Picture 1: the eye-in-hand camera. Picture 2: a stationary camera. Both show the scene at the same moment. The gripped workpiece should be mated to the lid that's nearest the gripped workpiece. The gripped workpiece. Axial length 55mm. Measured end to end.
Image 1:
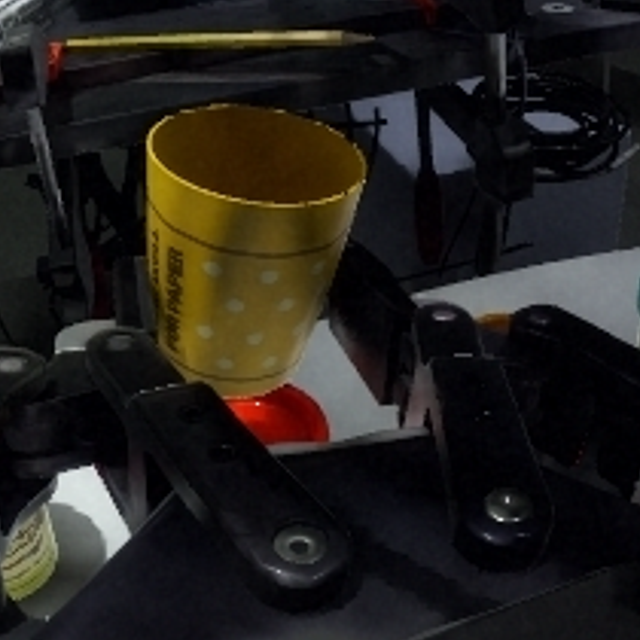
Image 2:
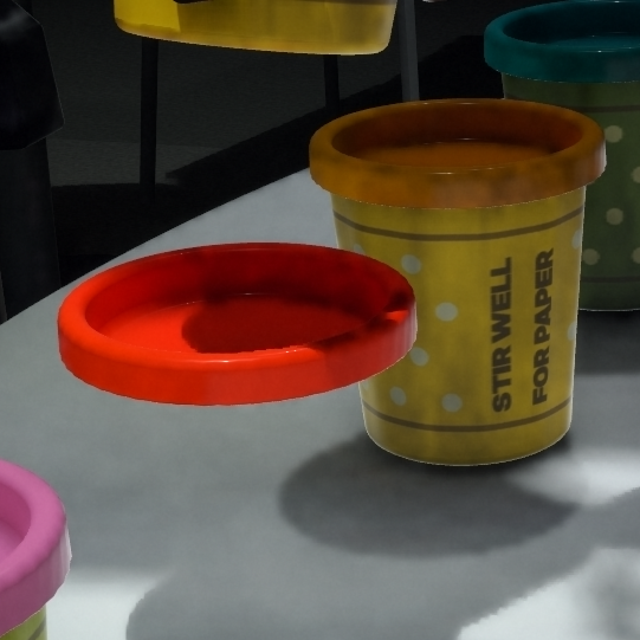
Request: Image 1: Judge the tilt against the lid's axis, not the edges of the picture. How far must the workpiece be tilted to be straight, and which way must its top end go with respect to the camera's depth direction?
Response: 3 degrees, top end away from the camera
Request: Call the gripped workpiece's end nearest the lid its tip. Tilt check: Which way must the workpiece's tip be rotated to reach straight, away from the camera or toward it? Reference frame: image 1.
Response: The tip must be rotated 3° toward the camera.
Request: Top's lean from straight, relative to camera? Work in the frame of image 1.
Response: 3° toward the camera.
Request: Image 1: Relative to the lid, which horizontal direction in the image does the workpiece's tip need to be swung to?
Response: Right
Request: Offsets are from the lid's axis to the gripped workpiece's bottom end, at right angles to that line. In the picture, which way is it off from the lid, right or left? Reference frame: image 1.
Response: left
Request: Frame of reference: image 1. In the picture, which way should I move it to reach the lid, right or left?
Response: right
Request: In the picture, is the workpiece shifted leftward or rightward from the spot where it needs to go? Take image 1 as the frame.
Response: It's shifted leftward.
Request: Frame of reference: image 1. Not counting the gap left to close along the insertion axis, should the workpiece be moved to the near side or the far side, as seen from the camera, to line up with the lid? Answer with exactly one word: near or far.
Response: far
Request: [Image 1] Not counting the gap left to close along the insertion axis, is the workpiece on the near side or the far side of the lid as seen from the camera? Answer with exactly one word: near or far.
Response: near
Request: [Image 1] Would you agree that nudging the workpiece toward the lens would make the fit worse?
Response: Yes
